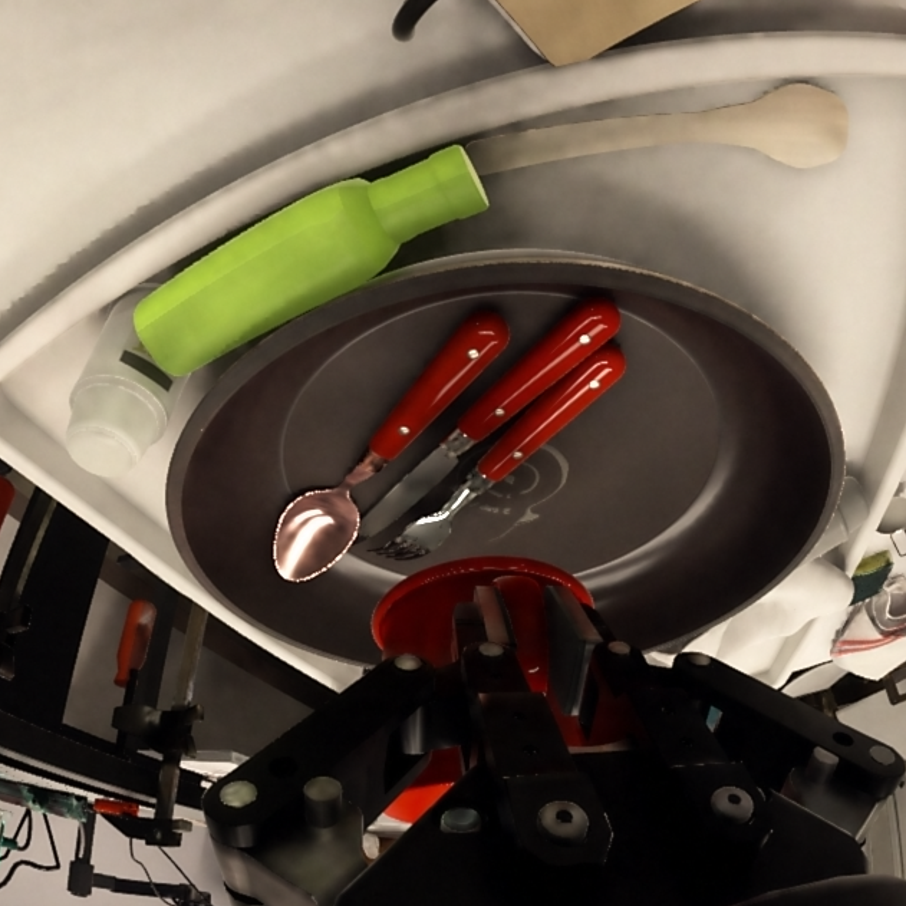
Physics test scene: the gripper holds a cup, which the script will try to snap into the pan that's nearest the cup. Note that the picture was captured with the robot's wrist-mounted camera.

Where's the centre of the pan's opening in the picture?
(512, 569)

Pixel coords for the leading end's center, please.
(483, 619)

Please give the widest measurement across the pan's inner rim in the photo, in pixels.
647

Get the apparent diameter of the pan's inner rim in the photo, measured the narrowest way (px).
388

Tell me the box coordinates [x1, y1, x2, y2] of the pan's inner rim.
[183, 281, 829, 675]

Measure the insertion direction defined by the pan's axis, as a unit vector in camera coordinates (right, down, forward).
[0.03, -0.85, 0.52]

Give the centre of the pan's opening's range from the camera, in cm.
26.6 cm

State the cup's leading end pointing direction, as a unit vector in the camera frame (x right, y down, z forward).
[0.03, -0.78, 0.62]

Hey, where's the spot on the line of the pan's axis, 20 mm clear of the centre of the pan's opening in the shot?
(516, 608)

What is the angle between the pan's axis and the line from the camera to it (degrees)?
61

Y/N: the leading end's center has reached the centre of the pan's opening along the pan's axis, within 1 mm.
No

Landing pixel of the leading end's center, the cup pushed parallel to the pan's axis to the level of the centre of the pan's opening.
(480, 555)

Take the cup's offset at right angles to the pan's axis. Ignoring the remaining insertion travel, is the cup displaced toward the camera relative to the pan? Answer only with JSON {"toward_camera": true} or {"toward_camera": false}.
{"toward_camera": true}

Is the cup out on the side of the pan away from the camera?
No

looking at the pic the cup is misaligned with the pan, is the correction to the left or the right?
to the right

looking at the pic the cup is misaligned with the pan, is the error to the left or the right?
to the left

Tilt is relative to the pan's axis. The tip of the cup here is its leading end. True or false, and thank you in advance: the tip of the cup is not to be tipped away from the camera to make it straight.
True

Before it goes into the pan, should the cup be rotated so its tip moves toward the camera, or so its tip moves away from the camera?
It should be rotated so its tip moves toward the camera.

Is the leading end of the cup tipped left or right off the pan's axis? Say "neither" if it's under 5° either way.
neither

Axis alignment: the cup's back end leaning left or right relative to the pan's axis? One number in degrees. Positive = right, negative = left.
1
